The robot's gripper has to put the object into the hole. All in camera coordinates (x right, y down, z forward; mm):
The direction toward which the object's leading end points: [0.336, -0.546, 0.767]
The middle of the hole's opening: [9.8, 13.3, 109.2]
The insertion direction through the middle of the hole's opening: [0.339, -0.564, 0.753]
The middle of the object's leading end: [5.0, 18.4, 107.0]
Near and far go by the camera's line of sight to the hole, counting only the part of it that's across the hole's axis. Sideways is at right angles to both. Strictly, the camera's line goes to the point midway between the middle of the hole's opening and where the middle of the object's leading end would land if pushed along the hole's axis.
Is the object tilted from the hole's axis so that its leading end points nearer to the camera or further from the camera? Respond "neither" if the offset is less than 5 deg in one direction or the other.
neither
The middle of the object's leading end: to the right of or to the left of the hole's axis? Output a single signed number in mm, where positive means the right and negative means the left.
-2.2
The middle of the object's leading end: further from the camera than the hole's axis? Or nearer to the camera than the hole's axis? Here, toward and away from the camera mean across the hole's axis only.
further
